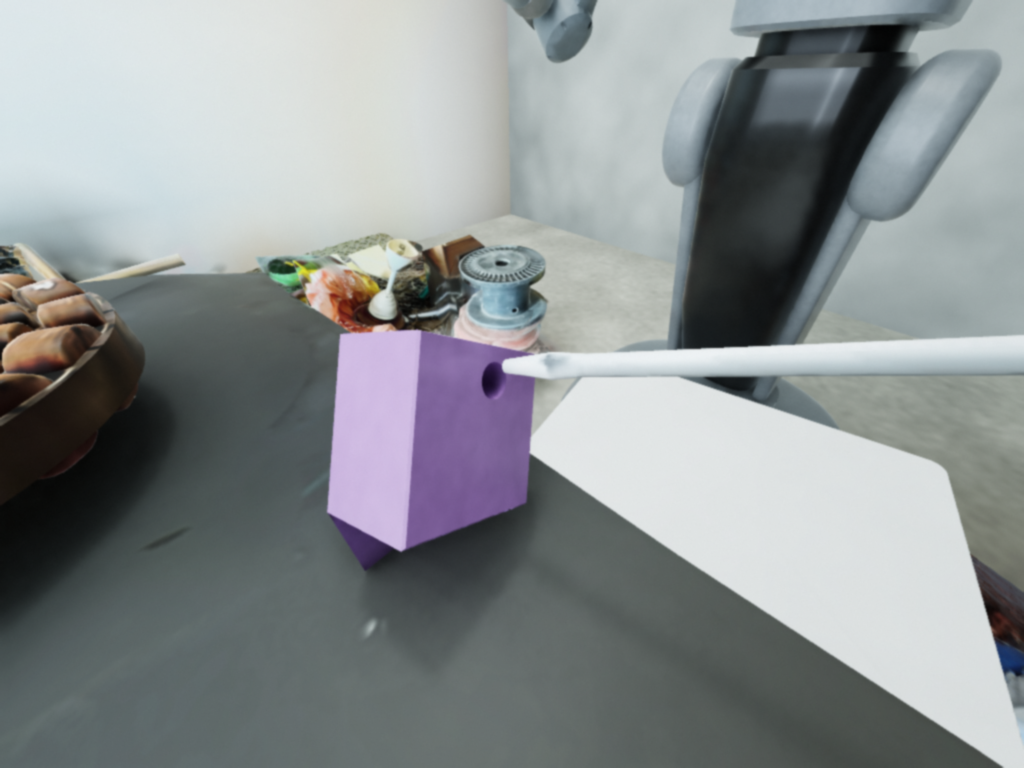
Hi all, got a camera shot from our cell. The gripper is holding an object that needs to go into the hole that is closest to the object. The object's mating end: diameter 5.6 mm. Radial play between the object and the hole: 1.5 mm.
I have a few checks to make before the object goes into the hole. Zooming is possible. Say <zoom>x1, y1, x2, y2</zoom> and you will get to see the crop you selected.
<zoom>460, 270, 660, 470</zoom>
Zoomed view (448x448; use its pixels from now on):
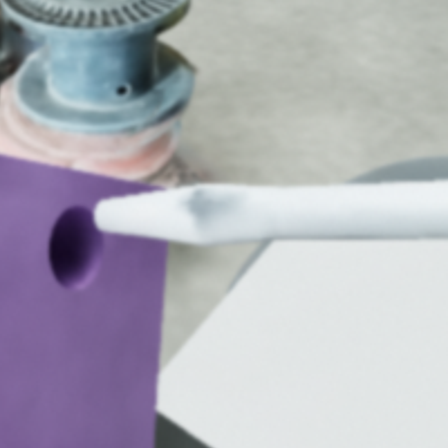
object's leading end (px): (103,215)
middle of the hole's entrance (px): (77,248)
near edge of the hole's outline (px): (48,247)
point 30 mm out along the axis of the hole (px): (367,266)
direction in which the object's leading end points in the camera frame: [-0.82, 0.00, 0.57]
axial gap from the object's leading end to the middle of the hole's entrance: 4 mm
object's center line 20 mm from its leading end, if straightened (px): (294,221)
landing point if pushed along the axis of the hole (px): (71,214)
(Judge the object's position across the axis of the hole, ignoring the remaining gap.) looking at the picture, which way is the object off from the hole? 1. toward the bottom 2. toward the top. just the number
2
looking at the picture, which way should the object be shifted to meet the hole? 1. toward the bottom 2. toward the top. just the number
1
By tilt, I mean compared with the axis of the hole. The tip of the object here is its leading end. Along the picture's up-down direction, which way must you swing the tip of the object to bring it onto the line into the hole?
Upward
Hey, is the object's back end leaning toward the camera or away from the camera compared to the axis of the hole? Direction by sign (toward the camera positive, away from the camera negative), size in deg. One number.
-2
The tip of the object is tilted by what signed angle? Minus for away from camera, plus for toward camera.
+2°
